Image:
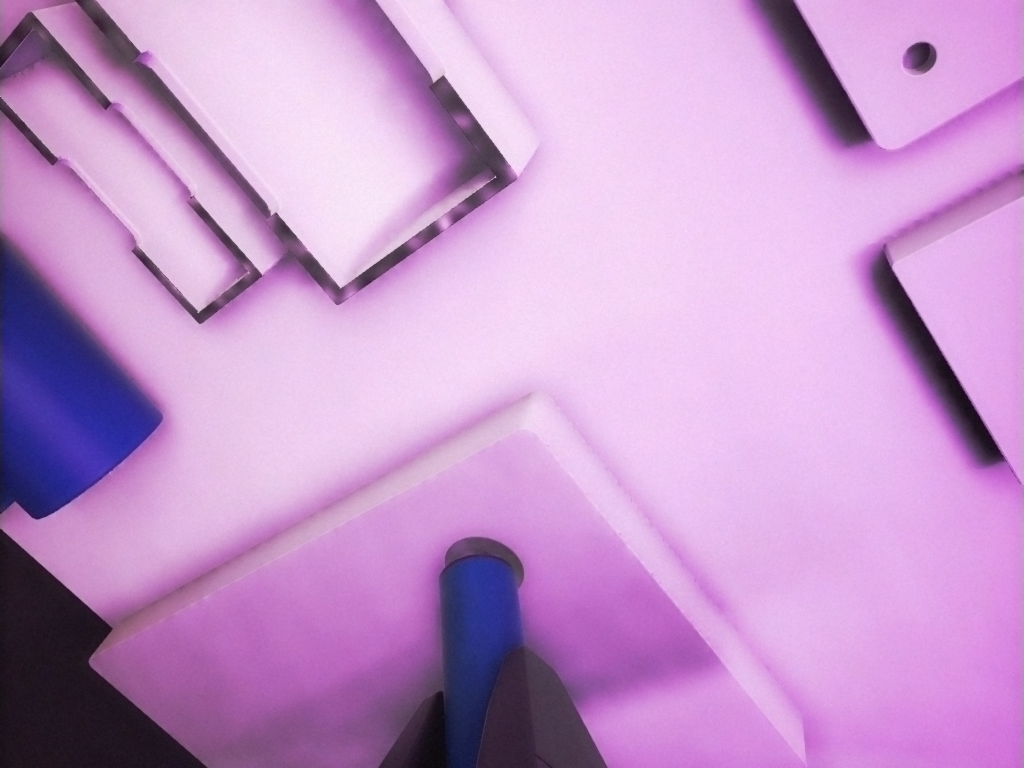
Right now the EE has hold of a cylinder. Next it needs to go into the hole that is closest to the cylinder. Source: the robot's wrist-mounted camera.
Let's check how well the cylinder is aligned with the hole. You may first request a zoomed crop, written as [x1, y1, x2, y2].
[310, 470, 580, 740]
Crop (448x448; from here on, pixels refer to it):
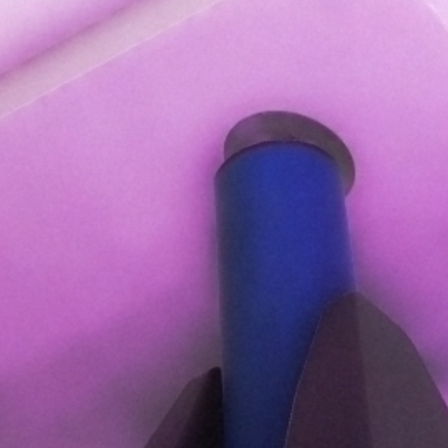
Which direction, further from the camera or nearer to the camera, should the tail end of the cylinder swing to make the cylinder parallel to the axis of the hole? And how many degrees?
Nearer, 2°
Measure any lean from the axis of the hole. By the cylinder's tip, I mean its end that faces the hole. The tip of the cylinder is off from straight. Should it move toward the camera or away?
away
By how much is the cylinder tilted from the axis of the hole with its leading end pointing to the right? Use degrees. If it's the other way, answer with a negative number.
-19
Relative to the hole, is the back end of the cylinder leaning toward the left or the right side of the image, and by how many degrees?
Toward the right side, 19 degrees
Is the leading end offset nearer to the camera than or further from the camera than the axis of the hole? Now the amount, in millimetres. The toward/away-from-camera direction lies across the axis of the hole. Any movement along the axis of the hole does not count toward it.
Nearer, 3 mm
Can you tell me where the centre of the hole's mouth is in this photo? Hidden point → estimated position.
(288, 164)
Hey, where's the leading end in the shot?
(277, 179)
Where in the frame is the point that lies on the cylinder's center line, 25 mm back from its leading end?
(294, 362)
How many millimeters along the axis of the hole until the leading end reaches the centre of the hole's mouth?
6 mm
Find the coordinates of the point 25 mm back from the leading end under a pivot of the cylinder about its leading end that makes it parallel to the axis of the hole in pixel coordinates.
(221, 342)
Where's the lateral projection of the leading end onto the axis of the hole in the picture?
(277, 197)
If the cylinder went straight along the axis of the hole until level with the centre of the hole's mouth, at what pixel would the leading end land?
(288, 146)
